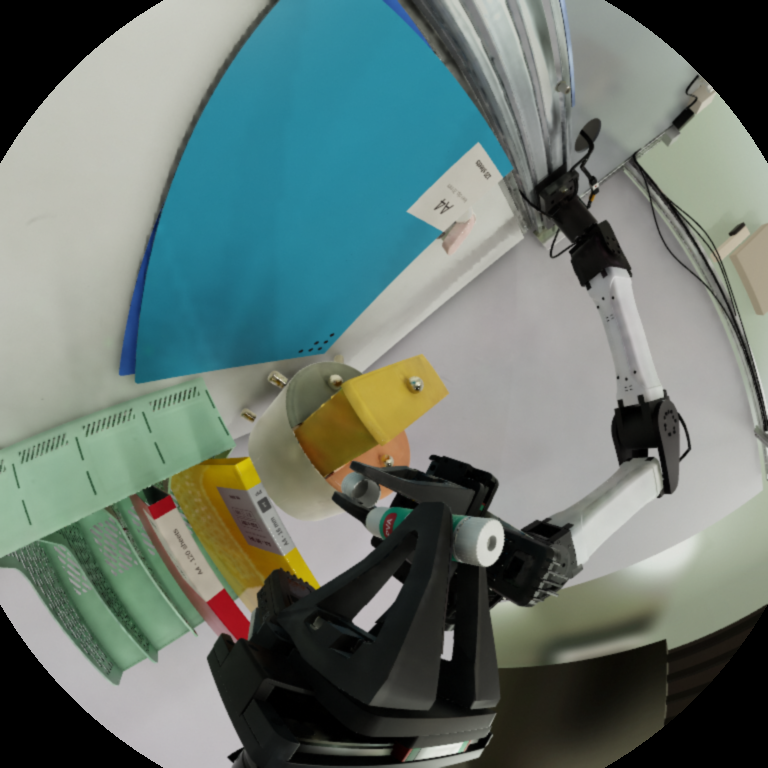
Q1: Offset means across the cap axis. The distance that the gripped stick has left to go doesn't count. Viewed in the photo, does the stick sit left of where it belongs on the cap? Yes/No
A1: Yes
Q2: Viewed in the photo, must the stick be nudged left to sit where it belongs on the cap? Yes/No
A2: No
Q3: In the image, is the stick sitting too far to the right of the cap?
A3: No
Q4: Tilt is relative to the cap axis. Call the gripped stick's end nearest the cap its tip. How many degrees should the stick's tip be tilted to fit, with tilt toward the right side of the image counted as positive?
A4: 11°
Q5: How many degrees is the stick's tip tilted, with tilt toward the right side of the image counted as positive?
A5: -11°
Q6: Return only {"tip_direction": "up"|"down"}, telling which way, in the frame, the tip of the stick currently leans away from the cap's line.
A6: {"tip_direction": "down"}
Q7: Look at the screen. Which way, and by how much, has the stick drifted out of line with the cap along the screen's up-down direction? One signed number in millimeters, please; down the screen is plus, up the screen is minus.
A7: +10.4 mm
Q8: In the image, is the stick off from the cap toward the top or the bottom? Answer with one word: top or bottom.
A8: bottom
